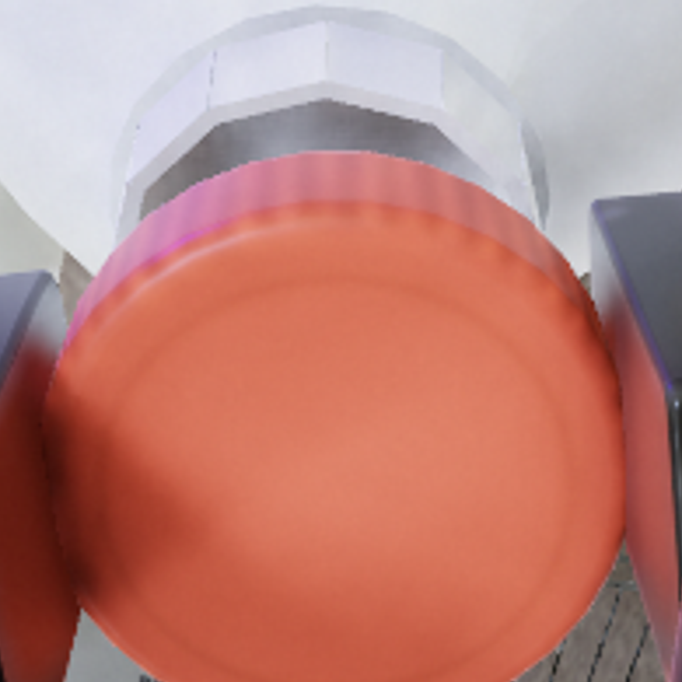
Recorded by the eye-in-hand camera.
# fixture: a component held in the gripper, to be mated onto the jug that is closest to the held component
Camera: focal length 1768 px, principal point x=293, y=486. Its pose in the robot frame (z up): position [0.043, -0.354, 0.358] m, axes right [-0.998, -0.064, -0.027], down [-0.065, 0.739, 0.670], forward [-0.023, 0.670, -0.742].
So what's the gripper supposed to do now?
Tilt the component's rear end 13.4° further from the camera, pivoting on its leading end. Move the component 1.0 mm to the left and 0.9 mm nearer to the camera. Then slide it straight on.
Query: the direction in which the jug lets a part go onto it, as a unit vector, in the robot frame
[0.00, 0.00, -1.00]
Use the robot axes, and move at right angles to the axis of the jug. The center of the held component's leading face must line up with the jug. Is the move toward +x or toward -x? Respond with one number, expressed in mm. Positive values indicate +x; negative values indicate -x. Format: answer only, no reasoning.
1.0
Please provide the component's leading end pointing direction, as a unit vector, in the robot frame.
[-0.01, 0.23, -0.97]
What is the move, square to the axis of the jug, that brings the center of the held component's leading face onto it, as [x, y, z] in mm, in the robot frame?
[1.0, -0.8, 0.0]
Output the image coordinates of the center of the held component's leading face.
x=334, y=411
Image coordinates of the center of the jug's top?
x=324, y=277
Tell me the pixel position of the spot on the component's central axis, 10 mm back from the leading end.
x=335, y=477
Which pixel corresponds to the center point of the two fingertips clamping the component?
x=333, y=357
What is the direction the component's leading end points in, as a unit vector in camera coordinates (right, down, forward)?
[0.02, -0.48, 0.88]
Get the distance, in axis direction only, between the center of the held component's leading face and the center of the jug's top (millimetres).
15.2
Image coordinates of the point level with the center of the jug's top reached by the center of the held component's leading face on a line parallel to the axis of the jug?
x=336, y=287
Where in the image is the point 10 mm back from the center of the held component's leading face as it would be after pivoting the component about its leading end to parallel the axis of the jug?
x=333, y=505
